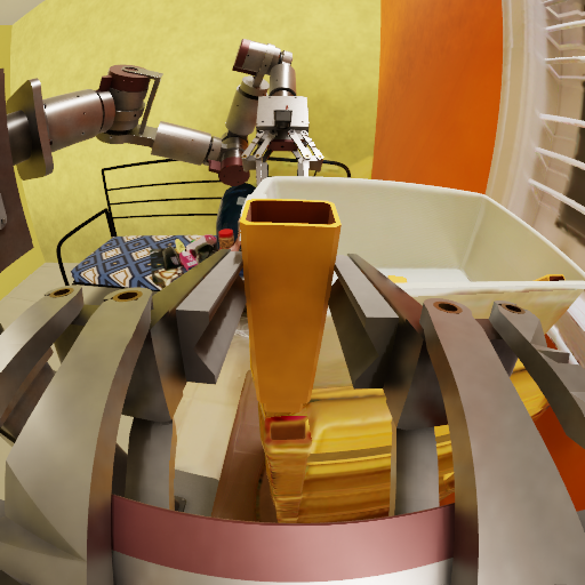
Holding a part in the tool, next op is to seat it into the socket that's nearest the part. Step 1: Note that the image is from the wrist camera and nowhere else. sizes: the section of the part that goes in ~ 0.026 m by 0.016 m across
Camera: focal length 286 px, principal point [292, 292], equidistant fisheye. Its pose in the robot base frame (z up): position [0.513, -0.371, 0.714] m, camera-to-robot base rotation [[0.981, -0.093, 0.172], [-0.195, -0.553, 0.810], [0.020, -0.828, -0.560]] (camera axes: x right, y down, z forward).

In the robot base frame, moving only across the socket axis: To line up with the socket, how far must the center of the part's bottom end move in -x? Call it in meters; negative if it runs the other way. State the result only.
-0.0022
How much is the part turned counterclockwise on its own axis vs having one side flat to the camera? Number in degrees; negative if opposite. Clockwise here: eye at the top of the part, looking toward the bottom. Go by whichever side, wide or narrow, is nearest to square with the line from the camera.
1
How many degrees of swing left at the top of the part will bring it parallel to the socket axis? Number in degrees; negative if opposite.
1
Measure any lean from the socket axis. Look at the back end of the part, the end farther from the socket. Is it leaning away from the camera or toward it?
Toward it
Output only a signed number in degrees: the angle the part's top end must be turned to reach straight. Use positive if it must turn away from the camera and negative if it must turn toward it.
7
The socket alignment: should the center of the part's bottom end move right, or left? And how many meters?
Right, 0.0035 m
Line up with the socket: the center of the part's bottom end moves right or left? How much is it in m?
Right, 0.0035 m
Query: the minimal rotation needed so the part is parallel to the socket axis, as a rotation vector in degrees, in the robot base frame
[-7, 0, 0]
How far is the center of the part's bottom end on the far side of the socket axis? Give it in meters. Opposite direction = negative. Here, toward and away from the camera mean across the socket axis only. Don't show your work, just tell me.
0.0067
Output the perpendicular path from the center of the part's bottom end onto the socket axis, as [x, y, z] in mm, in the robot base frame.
[2.2, -7.3, 0.0]
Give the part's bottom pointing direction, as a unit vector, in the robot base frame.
[0.00, 0.13, -0.99]
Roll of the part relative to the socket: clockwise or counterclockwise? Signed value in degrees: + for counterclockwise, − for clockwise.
-2
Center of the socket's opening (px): [287, 430]
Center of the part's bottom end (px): [283, 402]
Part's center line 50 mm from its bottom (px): [284, 362]
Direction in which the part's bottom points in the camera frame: [-0.04, 0.75, 0.66]
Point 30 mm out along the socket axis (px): [288, 410]
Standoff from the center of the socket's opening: 0.0301 m
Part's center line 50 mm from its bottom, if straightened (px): [282, 354]
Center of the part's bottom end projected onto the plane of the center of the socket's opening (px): [283, 422]
